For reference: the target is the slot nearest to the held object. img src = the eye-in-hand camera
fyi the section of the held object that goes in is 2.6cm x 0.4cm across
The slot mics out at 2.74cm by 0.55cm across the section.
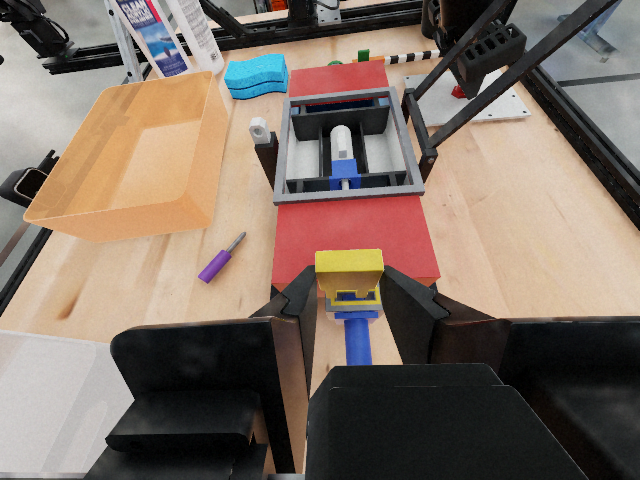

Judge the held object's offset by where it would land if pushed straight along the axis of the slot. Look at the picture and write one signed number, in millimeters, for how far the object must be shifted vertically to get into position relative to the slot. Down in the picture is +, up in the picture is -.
-1.3 mm

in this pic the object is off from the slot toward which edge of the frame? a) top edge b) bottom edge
b

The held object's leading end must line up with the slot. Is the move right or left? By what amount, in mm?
right, 6.2 mm

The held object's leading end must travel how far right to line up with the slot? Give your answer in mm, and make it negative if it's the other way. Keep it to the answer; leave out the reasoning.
6.2

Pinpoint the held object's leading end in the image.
(346, 296)

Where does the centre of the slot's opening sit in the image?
(354, 296)

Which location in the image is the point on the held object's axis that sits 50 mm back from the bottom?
(348, 269)

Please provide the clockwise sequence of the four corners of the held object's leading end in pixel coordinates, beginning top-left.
(328, 295), (364, 294), (364, 298), (328, 298)

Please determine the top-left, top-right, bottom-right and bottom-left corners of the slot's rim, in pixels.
(334, 292), (375, 290), (376, 300), (334, 301)

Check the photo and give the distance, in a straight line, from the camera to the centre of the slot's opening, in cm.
16.2 cm

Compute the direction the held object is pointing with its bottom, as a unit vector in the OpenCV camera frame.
[0.08, 0.49, 0.87]

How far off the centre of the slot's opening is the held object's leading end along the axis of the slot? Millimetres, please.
Hard to tell when looking along the axis: probably 0 to 16 mm. A look from the side would settle it.

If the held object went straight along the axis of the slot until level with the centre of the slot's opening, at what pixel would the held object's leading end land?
(346, 298)
